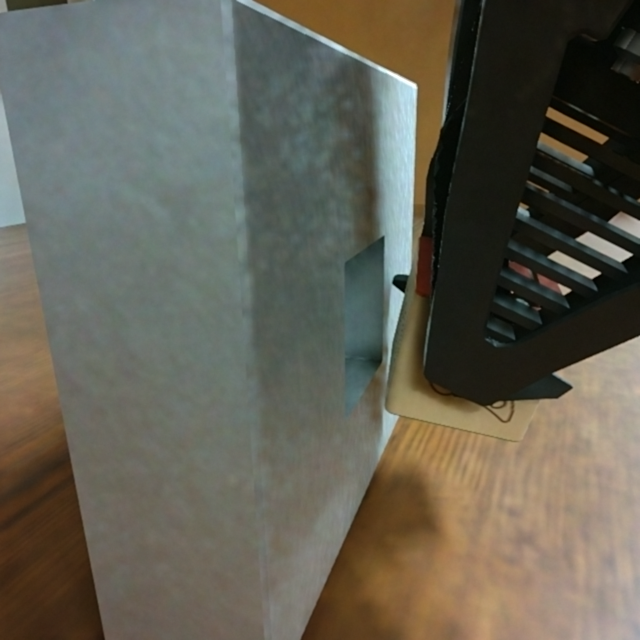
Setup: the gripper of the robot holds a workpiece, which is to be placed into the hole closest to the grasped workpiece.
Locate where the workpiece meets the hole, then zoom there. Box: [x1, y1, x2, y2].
[260, 130, 640, 510]
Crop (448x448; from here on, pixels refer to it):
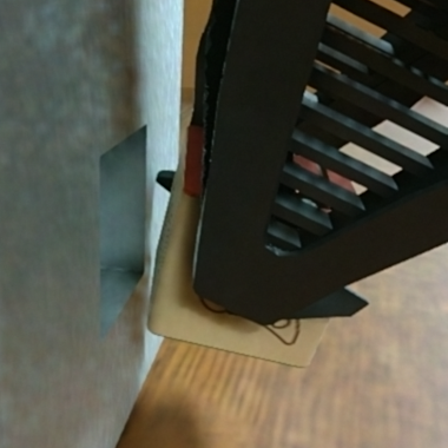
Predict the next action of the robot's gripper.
Swing the workpiece's rear end 7° up in the image and 14° closer to the camera, pivoting on its leading end. Turn it 11° clockwise, as seen from its rear end. Shift the workpiece 0.8 mm down in the image and 6.6 mm closer to the camera. Then slide it straight in.
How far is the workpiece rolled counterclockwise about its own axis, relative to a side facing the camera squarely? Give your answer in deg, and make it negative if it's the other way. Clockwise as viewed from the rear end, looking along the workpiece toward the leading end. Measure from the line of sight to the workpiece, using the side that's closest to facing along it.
30
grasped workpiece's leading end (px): (166, 223)
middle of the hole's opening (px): (125, 224)
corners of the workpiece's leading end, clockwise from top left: (187, 122), (182, 191), (145, 333), (156, 247)
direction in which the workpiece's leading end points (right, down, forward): [-0.97, -0.21, 0.09]
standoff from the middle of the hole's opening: 6.3 mm
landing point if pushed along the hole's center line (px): (134, 221)
